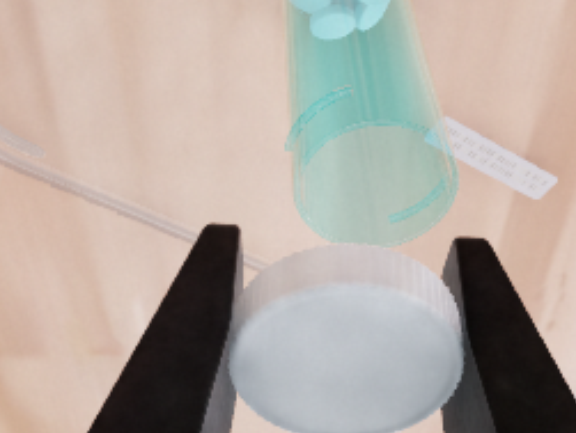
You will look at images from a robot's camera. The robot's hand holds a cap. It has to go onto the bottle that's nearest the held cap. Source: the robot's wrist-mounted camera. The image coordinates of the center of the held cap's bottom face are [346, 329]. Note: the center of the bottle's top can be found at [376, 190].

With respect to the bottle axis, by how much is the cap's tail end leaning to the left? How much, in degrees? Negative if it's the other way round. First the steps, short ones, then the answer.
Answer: Leading end at [346, 329]
10 mm back along its center line: [347, 395]
If it were straight, that would be at [354, 399]
The difference has a component of 5.3 px to the left
At about 9.24 px/mm, that's 5.3 / 9.24 = 0.6 mm
Its tail end leans asin(0.6 / 10) = 3° that way, so its leading end points to the right
Final answer: 3
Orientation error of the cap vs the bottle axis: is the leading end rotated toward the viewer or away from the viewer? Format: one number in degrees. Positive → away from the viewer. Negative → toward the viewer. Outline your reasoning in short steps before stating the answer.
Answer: If it were straight, the cap would be seen about 50° from end-on
It's seen about 45° from end-on
Its tail end leans 50 - 45 = 5° toward the viewer, so its leading end points away from the viewer
Final answer: 5
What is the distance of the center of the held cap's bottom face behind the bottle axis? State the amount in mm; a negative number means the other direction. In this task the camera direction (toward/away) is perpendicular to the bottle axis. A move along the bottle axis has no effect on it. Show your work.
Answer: Leading end at [346, 329], bottle at [376, 190]
Gap along the axis ≈ 24.6 mm
Pushed straight on, it lands at [330, 190]
Its miss has a component of 5.8 px toward the viewer
Scale that way ≈ 5.67 px/mm
Offset = 5.8 / 5.67 = 1.0 mm
Final answer: -1.0
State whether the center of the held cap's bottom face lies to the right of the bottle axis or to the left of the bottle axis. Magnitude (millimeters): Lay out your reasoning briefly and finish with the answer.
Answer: Leading end at [346, 329], bottle at [376, 190]
Gap along the axis ≈ 24.6 mm
Pushed straight on, it lands at [330, 190]
Its miss has a component of 45.8 px to the left
Scale that way ≈ 7.37 px/mm
Offset = 45.8 / 7.37 = 6.2 mm
Final answer: Left, 6.2 mm
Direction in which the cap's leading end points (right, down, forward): [-0.05, -0.72, 0.69]
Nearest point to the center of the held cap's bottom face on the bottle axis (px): [399, 327]
